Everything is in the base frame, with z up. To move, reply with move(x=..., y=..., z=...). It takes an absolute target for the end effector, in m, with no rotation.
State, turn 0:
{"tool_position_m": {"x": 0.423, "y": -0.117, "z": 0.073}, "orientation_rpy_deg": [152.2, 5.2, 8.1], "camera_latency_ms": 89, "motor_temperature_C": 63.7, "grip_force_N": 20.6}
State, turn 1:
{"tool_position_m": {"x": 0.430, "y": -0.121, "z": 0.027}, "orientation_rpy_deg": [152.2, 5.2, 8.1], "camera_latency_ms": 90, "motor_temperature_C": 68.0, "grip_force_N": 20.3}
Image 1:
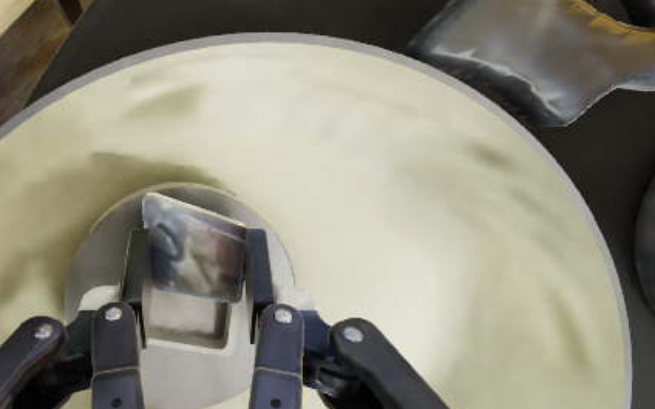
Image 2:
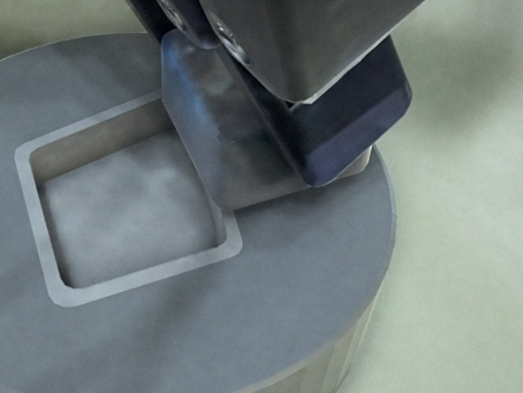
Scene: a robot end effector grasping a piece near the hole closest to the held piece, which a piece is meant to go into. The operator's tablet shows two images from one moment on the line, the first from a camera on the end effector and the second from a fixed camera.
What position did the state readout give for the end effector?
{"x": 0.430, "y": -0.121, "z": 0.027}
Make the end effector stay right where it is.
move(x=0.430, y=-0.121, z=0.027)
